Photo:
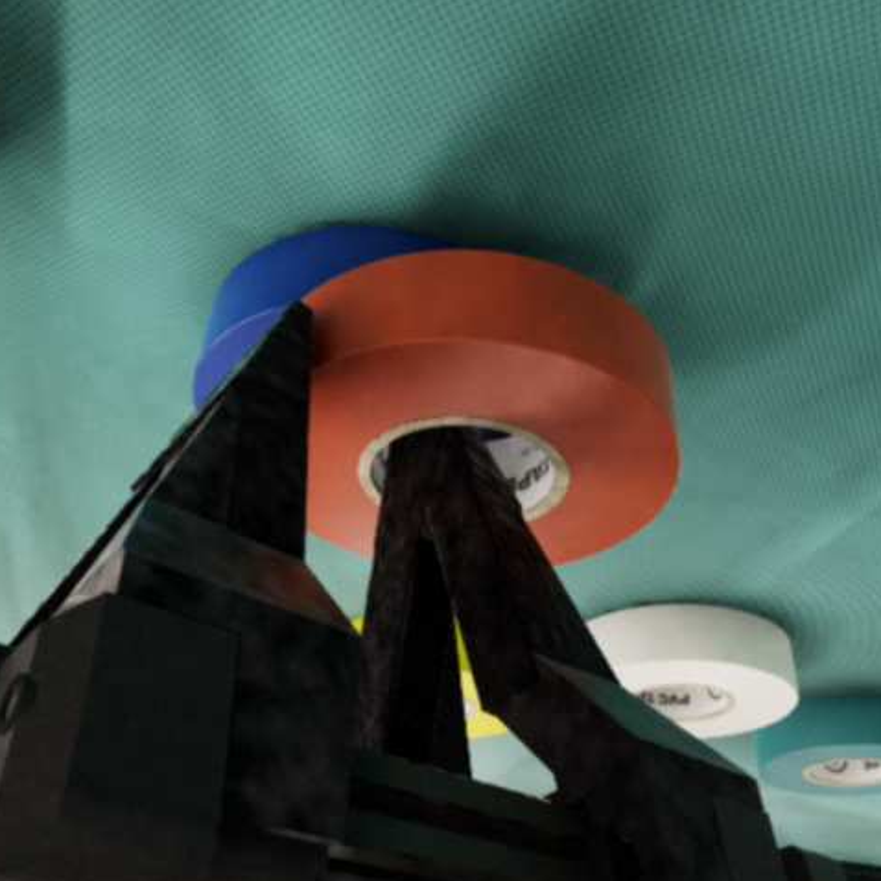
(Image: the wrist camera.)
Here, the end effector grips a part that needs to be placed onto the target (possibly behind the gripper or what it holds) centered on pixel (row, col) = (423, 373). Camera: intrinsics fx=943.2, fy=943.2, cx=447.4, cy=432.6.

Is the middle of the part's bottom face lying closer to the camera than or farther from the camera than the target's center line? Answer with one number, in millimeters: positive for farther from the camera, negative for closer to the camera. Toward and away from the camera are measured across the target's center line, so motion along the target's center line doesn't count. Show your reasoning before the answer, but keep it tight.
Leading end at (467, 393), target at (373, 423)
Gap along the axis ≈ 2.4 mm
Pushed straight on, it lands at (467, 383)
Its miss has a component of 48.7 px closer to the camera
Scale that way ≈ 3.02 px/mm
Offset = 48.7 / 3.02 = 16.1 mm
Answer: -16.1
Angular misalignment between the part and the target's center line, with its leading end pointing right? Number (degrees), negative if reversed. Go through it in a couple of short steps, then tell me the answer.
Leading end at (467, 393)
10 mm back along its center line: (465, 437)
If it were straight, that would be at (464, 437)
The difference has a component of 0.5 px right
At about 5.49 px/mm, that's 0.5 / 5.49 = 0.1 mm
Its rear end leans asin(0.1 / 10) = 1° that way, so its leading end points left
Answer: -1
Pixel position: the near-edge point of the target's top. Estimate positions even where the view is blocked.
(376, 300)
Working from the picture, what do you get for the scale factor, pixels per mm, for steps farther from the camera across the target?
2.8
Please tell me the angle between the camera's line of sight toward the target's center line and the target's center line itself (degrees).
55°
